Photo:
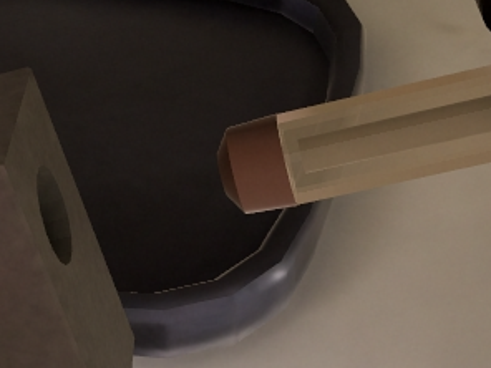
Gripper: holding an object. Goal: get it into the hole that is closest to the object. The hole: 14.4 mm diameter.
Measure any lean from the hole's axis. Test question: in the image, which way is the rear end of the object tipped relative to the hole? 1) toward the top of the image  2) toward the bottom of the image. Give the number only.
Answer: 2
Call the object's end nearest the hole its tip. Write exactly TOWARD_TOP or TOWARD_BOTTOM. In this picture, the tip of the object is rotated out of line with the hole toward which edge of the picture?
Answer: TOWARD_TOP
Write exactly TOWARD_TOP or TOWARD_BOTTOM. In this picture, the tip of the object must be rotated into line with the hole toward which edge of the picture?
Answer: TOWARD_BOTTOM
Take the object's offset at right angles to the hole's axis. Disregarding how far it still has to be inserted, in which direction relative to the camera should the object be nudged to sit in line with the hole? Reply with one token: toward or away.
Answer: away
